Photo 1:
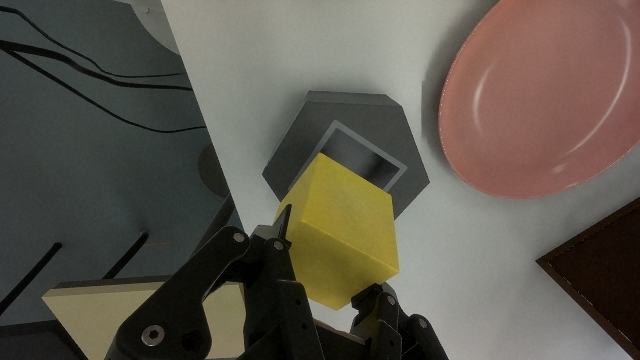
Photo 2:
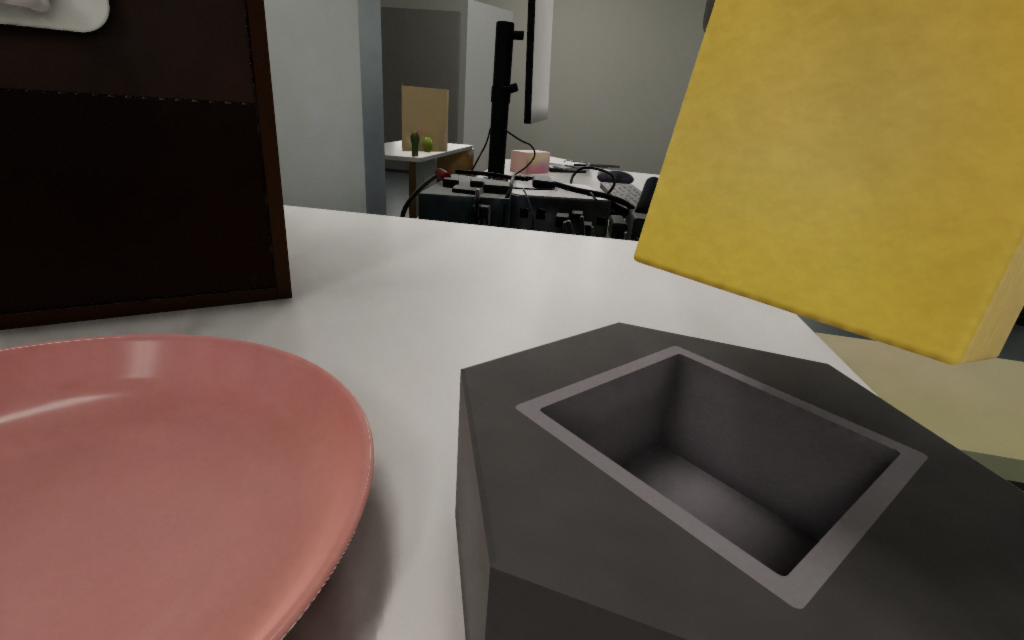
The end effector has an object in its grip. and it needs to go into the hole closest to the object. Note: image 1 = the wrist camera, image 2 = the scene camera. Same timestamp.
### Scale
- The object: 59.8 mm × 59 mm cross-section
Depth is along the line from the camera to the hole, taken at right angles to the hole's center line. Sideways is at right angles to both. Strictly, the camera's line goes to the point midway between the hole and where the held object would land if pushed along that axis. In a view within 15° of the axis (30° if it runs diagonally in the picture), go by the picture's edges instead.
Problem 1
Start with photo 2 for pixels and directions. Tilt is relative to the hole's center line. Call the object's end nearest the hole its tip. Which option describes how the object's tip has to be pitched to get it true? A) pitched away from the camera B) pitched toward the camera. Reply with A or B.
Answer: A
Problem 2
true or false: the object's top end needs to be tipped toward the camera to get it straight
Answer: true
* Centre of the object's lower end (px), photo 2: (812, 309)
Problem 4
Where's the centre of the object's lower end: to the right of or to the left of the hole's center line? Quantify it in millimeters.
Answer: 13 mm right
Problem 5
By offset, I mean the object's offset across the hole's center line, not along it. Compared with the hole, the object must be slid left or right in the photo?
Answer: Left
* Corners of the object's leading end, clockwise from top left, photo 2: (630, 259), (742, 281), (996, 360), (957, 367)
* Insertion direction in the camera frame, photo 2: [-0.07, 0.92, 0.38]
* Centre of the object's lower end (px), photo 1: (332, 199)
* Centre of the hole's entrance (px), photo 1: (346, 178)
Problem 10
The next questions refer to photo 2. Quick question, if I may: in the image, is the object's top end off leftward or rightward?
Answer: It is off 5° rightward.
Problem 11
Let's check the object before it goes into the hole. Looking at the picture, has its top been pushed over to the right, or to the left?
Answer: Right
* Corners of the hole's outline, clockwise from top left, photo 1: (336, 127), (400, 168), (354, 222), (294, 188)
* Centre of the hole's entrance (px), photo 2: (715, 430)
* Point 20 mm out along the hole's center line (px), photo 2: (733, 361)
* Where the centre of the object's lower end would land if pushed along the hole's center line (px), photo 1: (331, 178)
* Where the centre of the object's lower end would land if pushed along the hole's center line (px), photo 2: (770, 444)
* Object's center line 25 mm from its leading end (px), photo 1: (329, 224)
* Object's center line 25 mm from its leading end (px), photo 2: (858, 198)
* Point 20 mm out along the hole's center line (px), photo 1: (348, 189)
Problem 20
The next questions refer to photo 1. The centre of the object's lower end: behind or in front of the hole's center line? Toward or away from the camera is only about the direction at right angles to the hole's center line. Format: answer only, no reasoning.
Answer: In front
